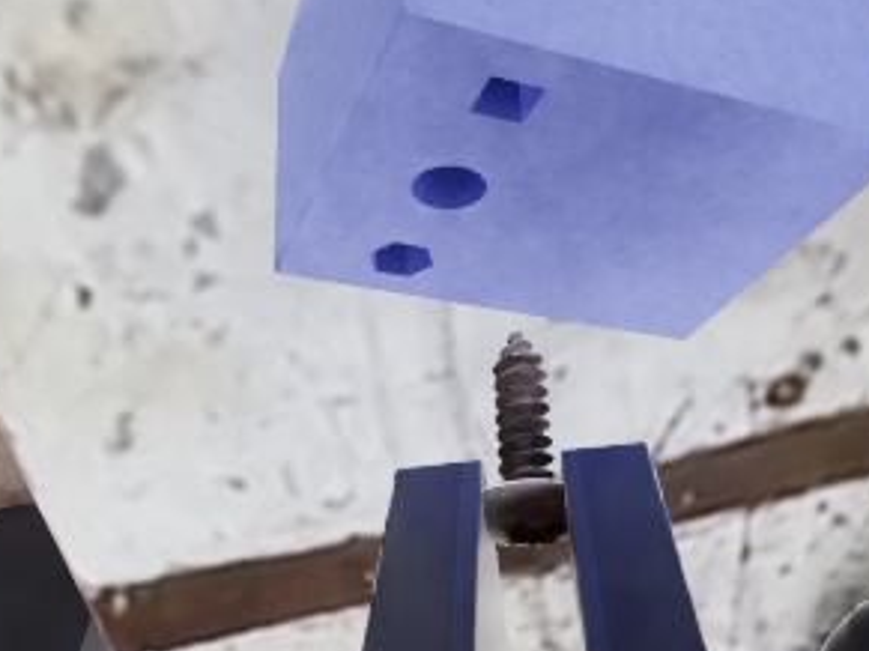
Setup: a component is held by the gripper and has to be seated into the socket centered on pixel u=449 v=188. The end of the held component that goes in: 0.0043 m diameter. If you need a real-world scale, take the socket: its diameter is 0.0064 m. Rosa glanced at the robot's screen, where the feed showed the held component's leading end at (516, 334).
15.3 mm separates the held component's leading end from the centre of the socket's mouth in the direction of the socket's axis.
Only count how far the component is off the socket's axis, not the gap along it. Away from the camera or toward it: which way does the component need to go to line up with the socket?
away
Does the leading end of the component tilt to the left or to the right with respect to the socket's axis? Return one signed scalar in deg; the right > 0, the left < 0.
-0.3
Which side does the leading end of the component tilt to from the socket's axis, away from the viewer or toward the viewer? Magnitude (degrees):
away, 0.6 degrees
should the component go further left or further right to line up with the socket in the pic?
further left
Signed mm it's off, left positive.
-4.9 mm
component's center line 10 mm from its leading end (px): (523, 451)
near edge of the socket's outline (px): (447, 165)
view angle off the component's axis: 62.1 degrees
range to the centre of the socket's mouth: 10.9 cm
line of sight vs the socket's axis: 56.1 degrees
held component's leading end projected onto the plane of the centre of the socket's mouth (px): (506, 172)
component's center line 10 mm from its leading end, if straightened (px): (522, 451)
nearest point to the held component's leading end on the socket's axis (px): (455, 348)
